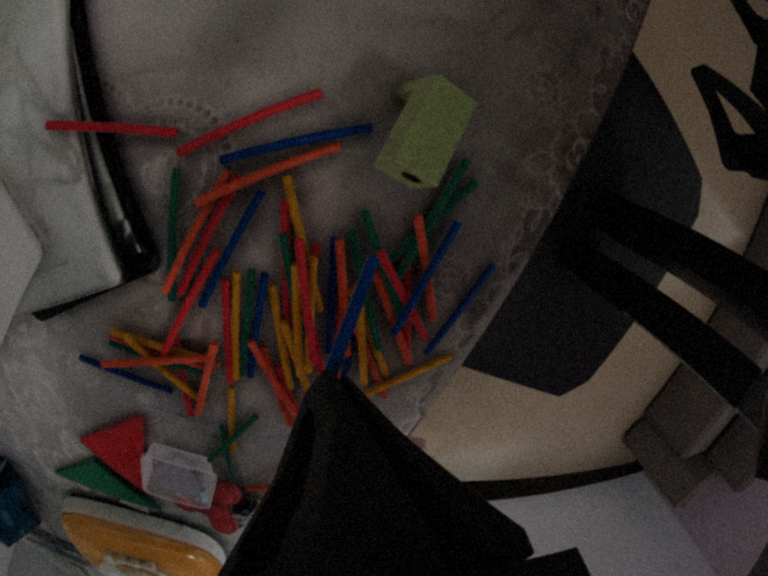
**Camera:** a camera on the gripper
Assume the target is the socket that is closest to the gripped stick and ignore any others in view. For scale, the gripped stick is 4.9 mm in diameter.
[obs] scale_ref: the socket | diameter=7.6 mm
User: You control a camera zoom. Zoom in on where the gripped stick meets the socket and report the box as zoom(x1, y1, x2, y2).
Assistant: zoom(260, 130, 490, 360)
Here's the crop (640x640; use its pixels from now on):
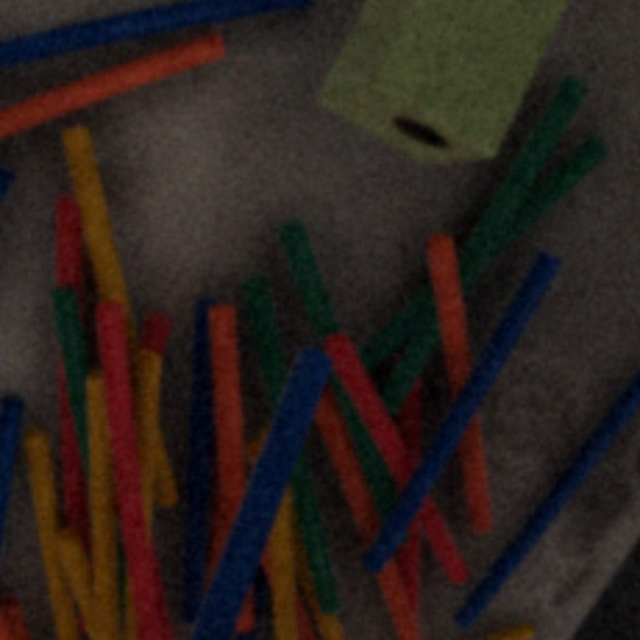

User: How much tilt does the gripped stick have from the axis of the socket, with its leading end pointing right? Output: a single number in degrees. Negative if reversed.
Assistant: -4

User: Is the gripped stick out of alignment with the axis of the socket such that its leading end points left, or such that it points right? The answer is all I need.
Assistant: left

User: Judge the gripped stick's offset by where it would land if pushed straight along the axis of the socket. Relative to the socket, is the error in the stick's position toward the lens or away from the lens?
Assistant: Away from the lens

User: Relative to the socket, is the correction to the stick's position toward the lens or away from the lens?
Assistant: Toward the lens

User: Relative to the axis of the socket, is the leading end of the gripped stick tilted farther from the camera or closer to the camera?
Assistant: farther

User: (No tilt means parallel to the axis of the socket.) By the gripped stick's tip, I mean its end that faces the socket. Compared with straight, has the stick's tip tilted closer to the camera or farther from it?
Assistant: Farther from the camera.

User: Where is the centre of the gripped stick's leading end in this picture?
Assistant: (317, 354)

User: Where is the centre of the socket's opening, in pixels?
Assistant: (420, 132)

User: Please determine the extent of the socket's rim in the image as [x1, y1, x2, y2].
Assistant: [393, 118, 446, 147]

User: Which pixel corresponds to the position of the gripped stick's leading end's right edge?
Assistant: (334, 360)

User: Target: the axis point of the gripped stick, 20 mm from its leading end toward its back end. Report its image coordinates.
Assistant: (266, 488)

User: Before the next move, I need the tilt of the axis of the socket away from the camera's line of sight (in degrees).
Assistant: 75

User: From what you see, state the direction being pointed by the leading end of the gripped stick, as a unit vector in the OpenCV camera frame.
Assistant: [0.32, -0.89, 0.31]

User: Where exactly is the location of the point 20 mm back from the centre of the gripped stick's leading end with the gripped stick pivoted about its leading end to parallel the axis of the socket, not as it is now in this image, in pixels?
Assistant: (256, 486)

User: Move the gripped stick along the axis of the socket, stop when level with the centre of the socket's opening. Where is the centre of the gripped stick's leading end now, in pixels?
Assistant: (414, 149)
